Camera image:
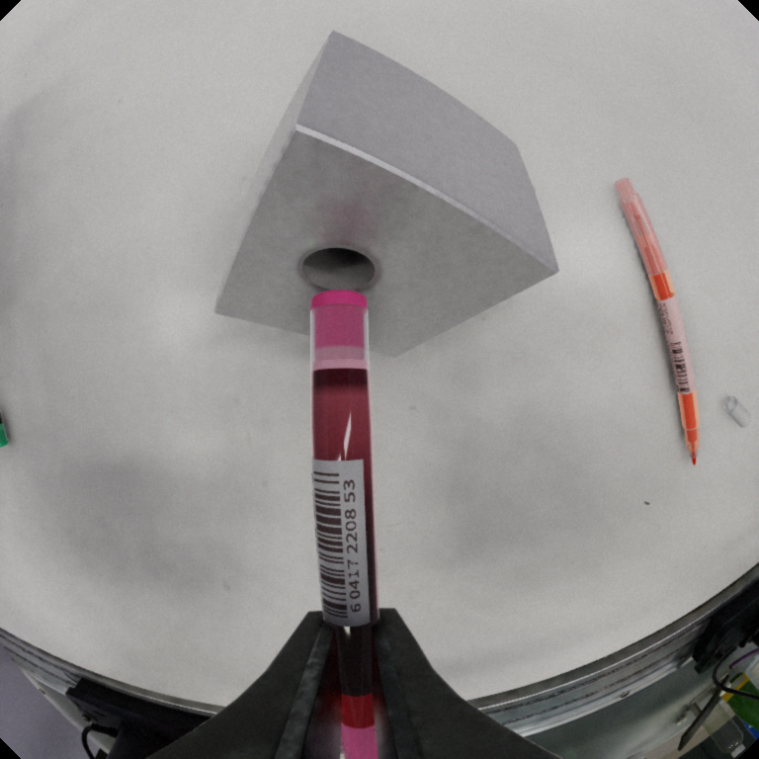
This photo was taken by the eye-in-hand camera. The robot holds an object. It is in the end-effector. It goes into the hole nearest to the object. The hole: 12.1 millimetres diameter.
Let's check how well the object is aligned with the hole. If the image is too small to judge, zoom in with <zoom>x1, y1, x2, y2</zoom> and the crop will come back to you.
<zoom>280, 210, 580, 510</zoom>
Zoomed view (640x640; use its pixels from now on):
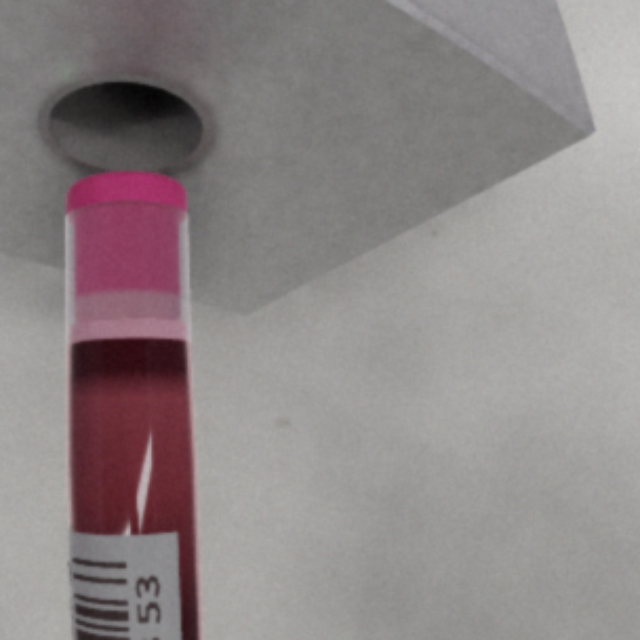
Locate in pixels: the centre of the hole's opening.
(125, 130)
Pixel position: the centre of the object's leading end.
(126, 186)
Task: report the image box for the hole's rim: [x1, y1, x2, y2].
[48, 81, 202, 171]
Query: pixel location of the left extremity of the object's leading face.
(65, 187)
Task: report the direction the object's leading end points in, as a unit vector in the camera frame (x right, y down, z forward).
[-0.03, -1.00, 0.07]
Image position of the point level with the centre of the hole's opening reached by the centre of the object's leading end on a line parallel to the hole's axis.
(128, 160)
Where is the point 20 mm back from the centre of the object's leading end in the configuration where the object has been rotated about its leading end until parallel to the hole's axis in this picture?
(111, 429)
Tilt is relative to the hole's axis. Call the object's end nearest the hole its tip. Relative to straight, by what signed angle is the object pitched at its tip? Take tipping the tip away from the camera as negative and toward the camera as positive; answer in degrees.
+14°
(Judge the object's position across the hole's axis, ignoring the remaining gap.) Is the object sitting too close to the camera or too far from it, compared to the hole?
Too far
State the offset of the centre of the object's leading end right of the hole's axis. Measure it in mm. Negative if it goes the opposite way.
0
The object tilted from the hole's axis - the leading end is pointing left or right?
Left
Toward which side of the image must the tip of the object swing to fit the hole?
Right
